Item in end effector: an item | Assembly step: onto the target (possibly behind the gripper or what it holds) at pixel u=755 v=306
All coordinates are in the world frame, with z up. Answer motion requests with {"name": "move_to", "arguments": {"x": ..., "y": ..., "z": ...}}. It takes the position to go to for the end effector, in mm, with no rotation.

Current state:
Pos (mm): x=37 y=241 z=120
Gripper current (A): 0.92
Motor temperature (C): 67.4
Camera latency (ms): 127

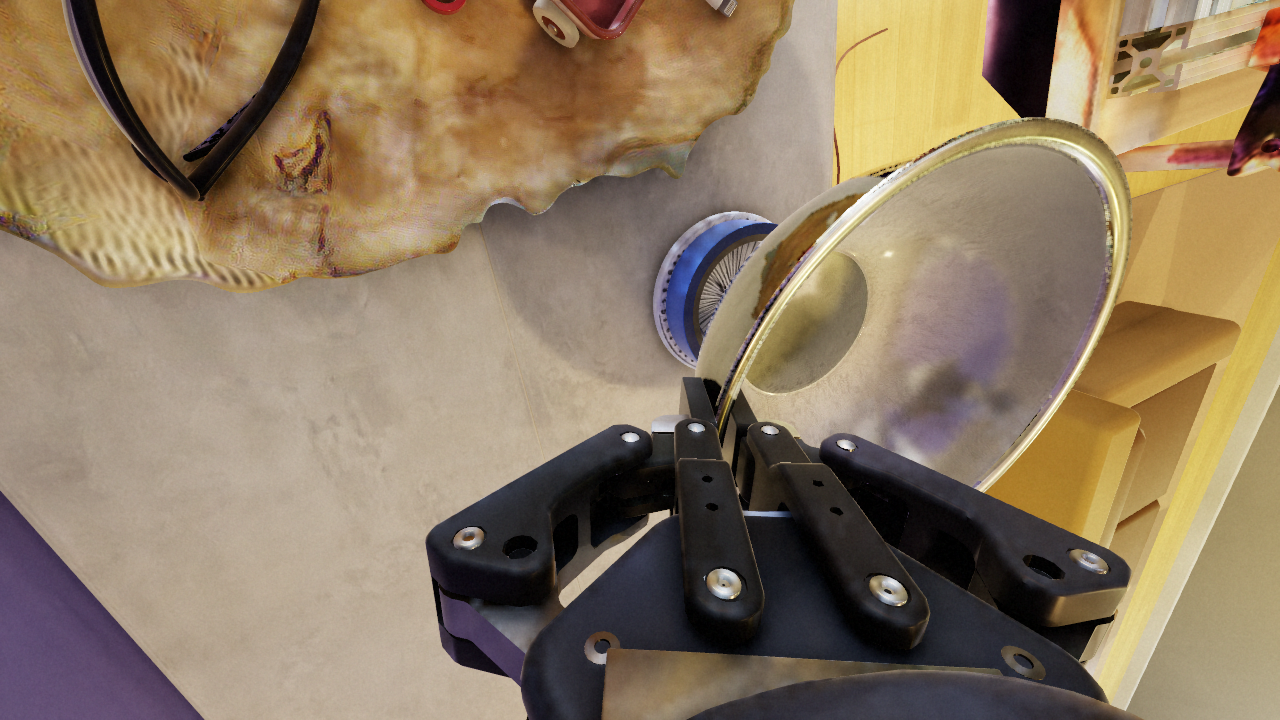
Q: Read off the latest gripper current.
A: 0.92 A
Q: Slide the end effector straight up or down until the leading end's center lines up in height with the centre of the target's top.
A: {"name": "move_to", "arguments": {"x": 37, "y": 241, "z": 83}}
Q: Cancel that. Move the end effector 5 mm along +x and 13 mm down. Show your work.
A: Now at x=37 y=241 z=120
Move by x=5 y=0 z=-13
x: 37 + 5 = 42
y: 241 + 0 = 241
z: 120 - 13 = 107
Final answer: {"name": "move_to", "arguments": {"x": 42, "y": 241, "z": 107}}
